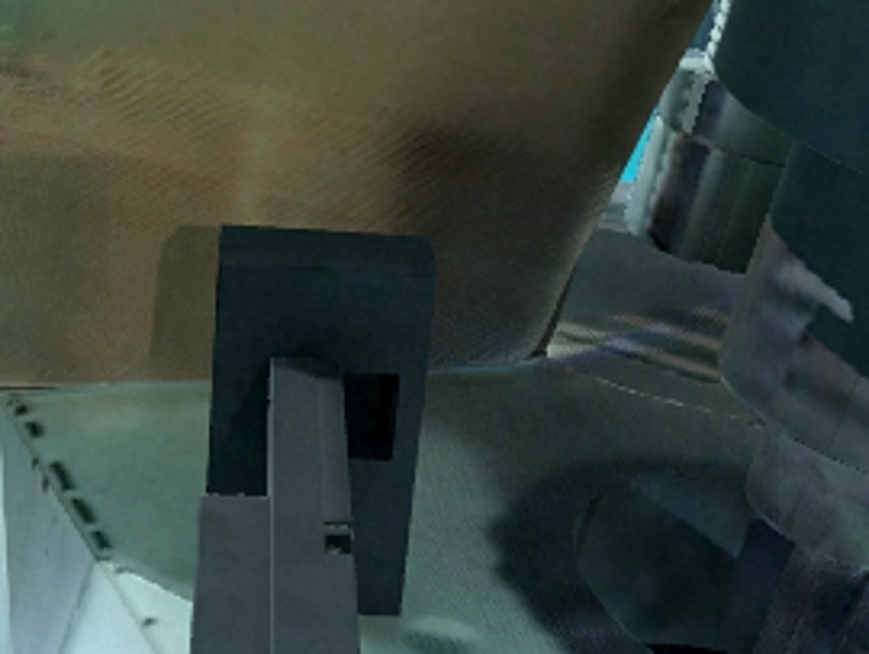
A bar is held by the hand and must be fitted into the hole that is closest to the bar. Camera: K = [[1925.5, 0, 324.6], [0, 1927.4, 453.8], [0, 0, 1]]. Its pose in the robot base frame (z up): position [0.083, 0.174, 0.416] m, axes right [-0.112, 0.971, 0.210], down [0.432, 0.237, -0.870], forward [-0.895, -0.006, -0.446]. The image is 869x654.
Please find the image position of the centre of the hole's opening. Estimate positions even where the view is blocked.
(353, 415)

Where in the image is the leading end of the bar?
(304, 392)

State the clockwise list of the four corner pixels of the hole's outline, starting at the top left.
(314, 369), (400, 374), (392, 460), (307, 456)

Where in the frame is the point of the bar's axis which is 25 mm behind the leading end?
(306, 472)

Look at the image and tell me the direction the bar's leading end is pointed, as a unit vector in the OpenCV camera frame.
[-0.02, -0.52, 0.86]

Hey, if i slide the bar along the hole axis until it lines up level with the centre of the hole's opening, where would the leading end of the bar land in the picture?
(303, 380)

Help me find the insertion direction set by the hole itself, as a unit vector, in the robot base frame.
[-0.99, -0.13, 0.00]

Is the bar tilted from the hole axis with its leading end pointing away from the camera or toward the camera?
Toward

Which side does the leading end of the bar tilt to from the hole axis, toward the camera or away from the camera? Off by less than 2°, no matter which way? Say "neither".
Toward

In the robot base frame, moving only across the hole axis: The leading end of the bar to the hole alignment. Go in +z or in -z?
-z

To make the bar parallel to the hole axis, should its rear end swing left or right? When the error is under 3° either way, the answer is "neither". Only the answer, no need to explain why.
neither

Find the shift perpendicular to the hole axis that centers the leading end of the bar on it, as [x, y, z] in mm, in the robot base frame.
[-1.3, 9.5, -4.7]

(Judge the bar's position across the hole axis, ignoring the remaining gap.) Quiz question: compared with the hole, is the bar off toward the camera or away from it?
Toward it

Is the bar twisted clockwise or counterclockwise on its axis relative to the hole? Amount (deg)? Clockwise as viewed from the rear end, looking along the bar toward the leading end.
1° counterclockwise
